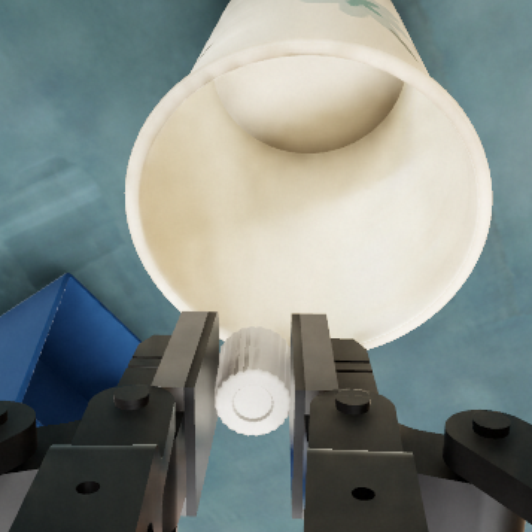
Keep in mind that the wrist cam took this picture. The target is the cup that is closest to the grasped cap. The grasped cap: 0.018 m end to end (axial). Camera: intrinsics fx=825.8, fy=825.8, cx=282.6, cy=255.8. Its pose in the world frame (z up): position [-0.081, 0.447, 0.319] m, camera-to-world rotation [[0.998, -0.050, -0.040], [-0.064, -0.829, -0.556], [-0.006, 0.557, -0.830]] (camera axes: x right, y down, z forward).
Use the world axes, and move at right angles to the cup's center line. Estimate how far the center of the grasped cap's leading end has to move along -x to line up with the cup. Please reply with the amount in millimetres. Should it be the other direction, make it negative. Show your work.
Move right ≈ 10.0 mm, along [1.00, -0.08, 0.00]
Move farther from the camera ≈ -25.0 mm, along [-0.08, -1.00, 0.00]
x: 10.0 × 1.0 + -25.0 × -0.08 = 12.0 mm
Final answer: -12.0
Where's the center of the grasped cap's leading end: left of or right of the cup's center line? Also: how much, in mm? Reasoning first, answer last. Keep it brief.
Leading end at (255, 359), cup at (307, 219)
Gap along the axis ≈ 13.8 mm
Pushed straight in, it lands at (257, 316)
Its miss has a component of 47.8 px left
Scale that way ≈ 4.8 px/mm
Offset = 47.8 / 4.8 = 10.0 mm
Final answer: left, 10.0 mm
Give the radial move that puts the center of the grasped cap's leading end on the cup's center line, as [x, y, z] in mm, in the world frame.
[11.8, 24.1, 0.0]
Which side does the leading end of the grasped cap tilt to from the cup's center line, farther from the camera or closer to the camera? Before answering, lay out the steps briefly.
If it were straight, the grasped cap would be seen about 41° from end-on
It's seen about 27° from end-on
Its rear end leans 41 - 27 = 14° closer to the camera, so its leading end points farther from the camera
Final answer: farther
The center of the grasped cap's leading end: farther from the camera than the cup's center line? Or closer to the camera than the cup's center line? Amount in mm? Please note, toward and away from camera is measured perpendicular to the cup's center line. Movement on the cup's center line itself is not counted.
farther, 25.0 mm
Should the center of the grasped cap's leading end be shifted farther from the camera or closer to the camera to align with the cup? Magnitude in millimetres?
closer, 25.0 mm
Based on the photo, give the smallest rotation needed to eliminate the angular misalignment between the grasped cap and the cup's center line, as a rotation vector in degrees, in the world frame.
[14, -1, 0]
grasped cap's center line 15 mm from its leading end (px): (253, 396)
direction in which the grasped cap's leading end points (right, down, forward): [0.00, -0.34, 0.94]
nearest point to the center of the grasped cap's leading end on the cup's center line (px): (308, 257)
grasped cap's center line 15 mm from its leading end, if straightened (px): (253, 411)
